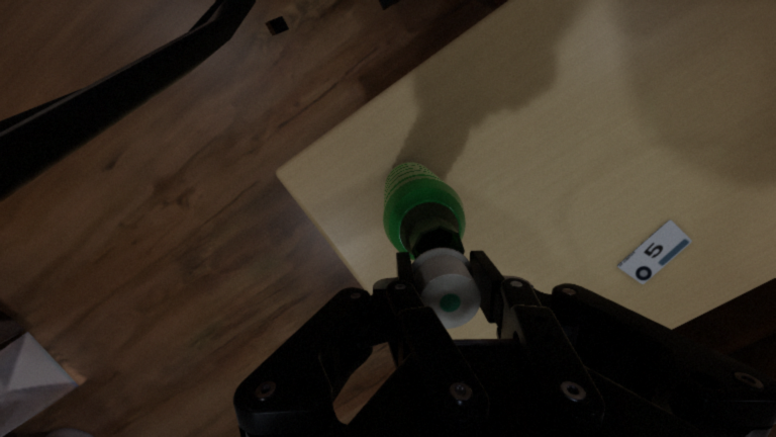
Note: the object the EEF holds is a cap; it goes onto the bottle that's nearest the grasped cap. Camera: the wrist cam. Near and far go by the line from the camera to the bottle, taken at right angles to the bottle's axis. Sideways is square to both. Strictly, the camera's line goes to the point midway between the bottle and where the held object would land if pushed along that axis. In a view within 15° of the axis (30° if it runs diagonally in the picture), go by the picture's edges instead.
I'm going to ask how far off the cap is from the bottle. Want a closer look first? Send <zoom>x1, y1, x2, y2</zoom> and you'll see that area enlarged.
<zoom>360, 190, 530, 360</zoom>
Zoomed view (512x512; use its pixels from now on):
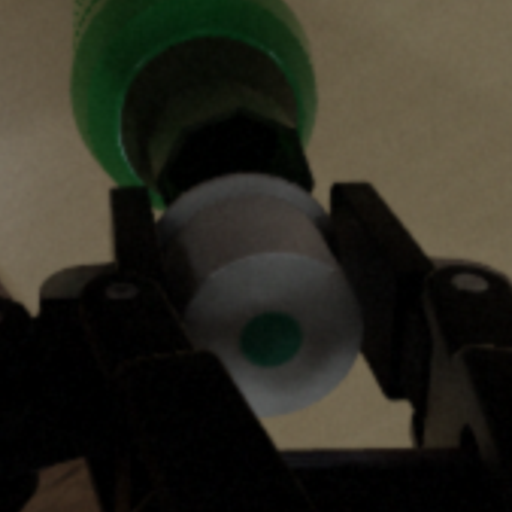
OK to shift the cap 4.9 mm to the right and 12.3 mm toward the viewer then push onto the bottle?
Not yet. Tilt the cap's back end 4° toward the viewer, pivoting on its leading end. Then make that move, and guide it straight on.
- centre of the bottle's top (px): (235, 182)
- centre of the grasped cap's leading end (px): (239, 263)
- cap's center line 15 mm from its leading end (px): (259, 309)
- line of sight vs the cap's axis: 32°
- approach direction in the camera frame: [-0.01, -0.27, 0.96]
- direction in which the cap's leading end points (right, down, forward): [-0.05, -0.32, 0.95]
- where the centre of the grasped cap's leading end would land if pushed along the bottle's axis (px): (234, 249)
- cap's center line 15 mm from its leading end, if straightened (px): (256, 305)
